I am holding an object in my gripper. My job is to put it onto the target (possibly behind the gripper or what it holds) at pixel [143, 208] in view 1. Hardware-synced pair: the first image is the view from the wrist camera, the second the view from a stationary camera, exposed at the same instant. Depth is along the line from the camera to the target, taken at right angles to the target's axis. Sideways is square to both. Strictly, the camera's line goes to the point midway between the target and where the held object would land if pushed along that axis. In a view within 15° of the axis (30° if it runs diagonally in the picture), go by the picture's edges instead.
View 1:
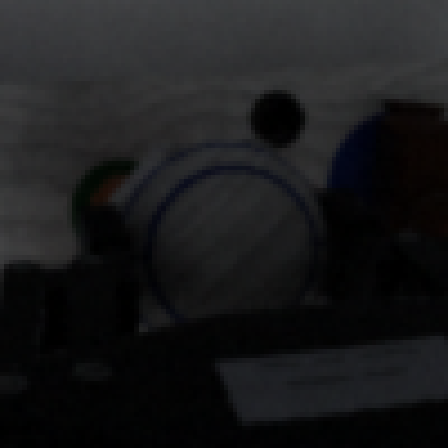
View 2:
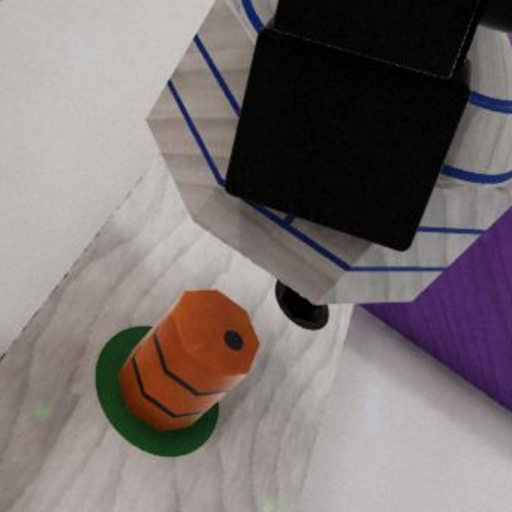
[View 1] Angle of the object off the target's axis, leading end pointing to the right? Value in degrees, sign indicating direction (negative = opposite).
5
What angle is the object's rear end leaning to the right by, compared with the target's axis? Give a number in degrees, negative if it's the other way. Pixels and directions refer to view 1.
-5
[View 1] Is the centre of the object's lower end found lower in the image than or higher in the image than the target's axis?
Lower
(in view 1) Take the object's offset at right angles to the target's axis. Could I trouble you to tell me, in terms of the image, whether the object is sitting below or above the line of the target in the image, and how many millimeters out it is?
Below, 7.3 mm
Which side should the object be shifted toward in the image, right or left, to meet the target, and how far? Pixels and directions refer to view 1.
Left, 3.2 mm
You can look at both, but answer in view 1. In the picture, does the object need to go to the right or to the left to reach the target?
It needs to go to the left.
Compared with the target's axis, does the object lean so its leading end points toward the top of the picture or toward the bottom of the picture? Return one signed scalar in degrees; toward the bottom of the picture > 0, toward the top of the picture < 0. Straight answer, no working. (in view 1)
-3
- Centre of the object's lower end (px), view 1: [201, 243]
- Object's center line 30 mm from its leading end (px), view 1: [238, 253]
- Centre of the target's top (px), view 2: [218, 328]
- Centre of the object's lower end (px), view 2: [290, 180]
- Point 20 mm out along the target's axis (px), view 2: [288, 258]
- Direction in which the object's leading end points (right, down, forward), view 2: [-0.46, 0.70, 0.54]
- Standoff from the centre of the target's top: 33.0 mm
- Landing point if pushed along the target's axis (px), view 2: [173, 313]
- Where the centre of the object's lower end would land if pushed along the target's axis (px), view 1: [158, 241]
